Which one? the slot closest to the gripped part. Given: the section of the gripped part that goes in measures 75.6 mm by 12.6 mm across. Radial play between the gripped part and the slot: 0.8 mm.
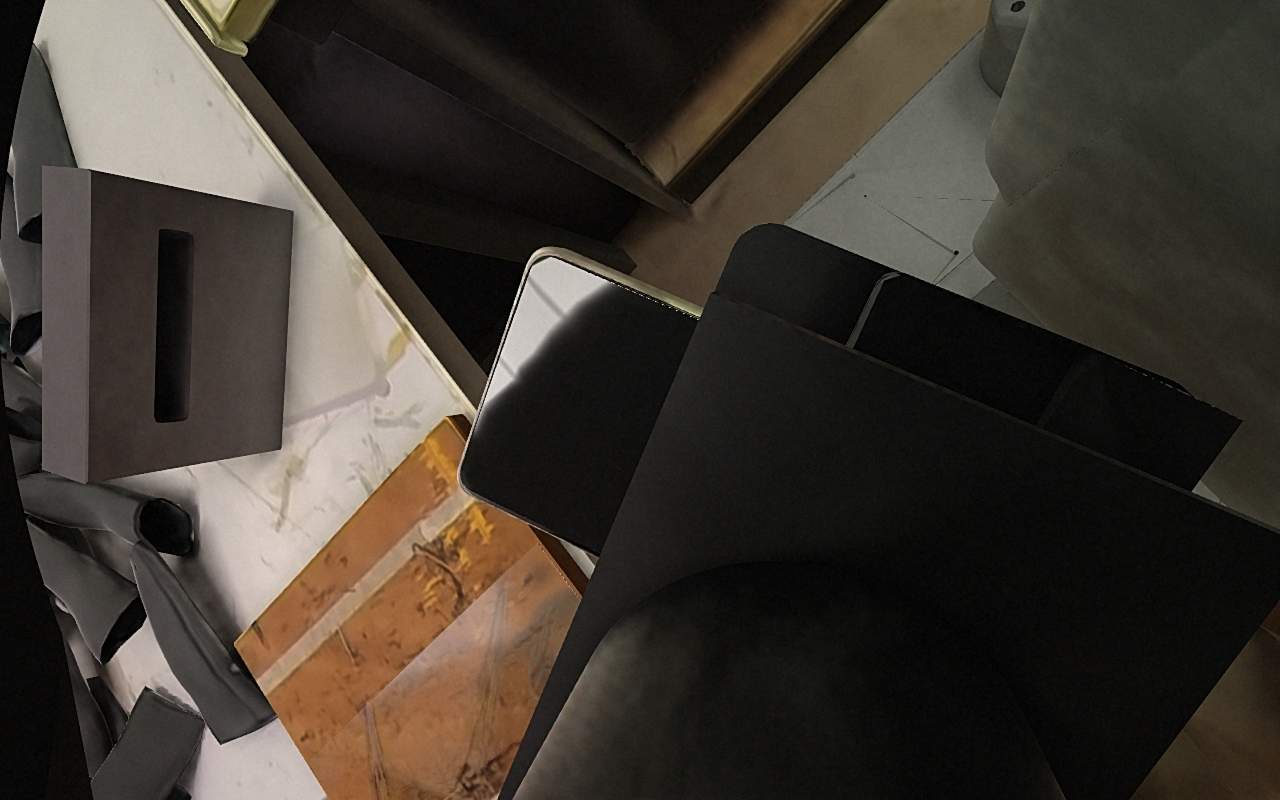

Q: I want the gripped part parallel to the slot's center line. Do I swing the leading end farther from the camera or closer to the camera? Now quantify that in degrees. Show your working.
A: If it were straight, the gripped part would be seen about 57° from end-on
It's seen about 71° from end-on
Its back end leans 71 - 57 = 14° farther from the camera, so its leading end points closer to the camera
Answer: farther, 14°
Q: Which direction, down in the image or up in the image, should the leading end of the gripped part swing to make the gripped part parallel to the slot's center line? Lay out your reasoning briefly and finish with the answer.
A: Leading end at (496, 368)
30 mm back along its center line: (591, 411)
If it were straight, that would be at (591, 385)
The difference has a component of 26.1 px down in the image
At about 3.7 px/mm, that's 26.1 / 3.7 = 7.1 mm
Its back end leans asin(7.1 / 30) = 14° that way, so its leading end points up in the image
Answer: down
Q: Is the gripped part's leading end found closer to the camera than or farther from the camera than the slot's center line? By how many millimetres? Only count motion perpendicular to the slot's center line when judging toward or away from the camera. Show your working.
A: Leading end at (496, 368), slot at (174, 328)
Gap along the axis ≈ 167.0 mm
Pushed straight in, it lands at (115, 299)
Its miss has a component of 63.0 px closer to the camera
Scale that way ≈ 2.72 px/mm
Offset = 63.0 / 2.72 = 23.2 mm
Answer: closer, 23.2 mm
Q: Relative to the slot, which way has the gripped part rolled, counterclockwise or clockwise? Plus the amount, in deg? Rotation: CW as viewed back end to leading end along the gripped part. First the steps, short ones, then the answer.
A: Across its leading end, its midline runs from (460, 475) to (536, 248)
Matched to the slot, that would run from (456, 478) to (539, 249)
So it's rolled about 4° counterclockwise
Answer: counterclockwise, 4°
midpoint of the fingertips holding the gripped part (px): (799, 504)
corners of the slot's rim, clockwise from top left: (158, 227), (194, 232), (189, 420), (153, 424)
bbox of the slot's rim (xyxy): [153, 227, 194, 424]
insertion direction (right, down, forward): [-0.92, -0.17, 0.36]
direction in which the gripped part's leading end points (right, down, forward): [-0.90, -0.41, 0.13]
